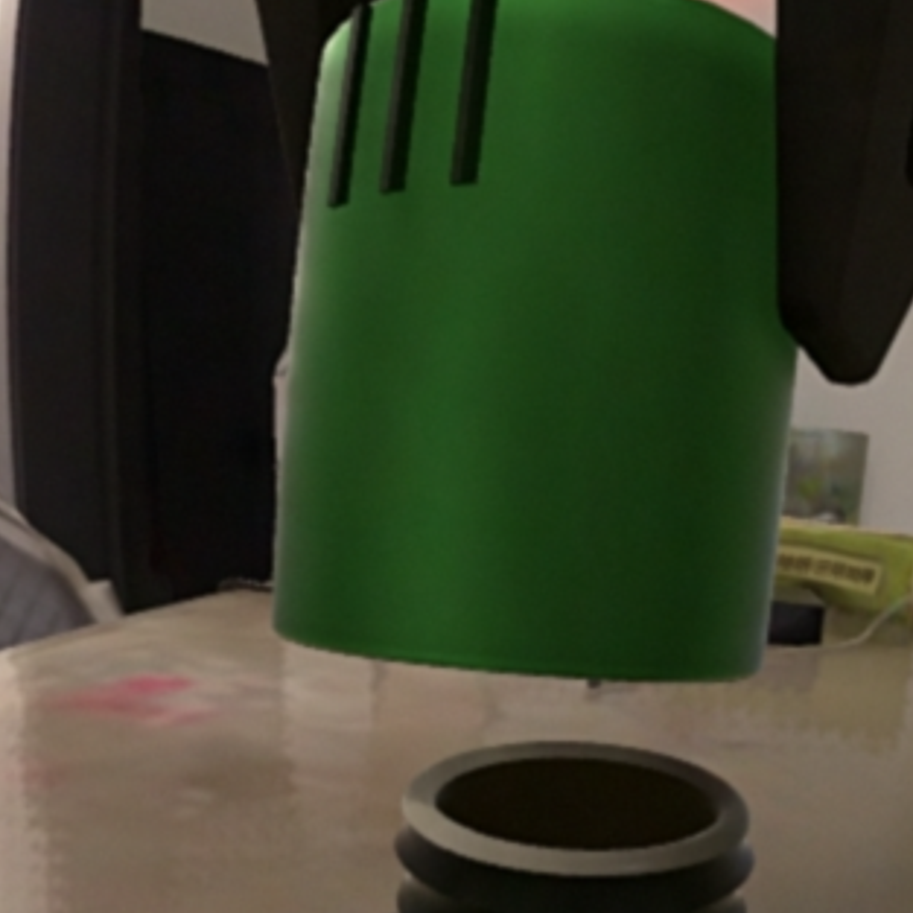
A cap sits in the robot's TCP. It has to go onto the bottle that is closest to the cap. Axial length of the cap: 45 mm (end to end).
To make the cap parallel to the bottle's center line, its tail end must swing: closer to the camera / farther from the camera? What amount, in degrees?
closer, 6°
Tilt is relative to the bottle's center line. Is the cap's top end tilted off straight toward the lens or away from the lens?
Away from the lens, 6 degrees.
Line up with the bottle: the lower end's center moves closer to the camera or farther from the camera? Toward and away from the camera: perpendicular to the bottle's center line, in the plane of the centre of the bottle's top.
closer
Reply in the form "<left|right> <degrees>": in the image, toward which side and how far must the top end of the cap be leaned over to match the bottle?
left 3
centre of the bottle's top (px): (577, 789)
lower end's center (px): (517, 642)
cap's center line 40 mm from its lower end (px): (564, 135)
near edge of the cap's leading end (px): (508, 675)
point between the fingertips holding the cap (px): (577, 348)
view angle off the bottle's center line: 70°
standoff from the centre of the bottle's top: 9 mm
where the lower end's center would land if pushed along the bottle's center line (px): (514, 757)
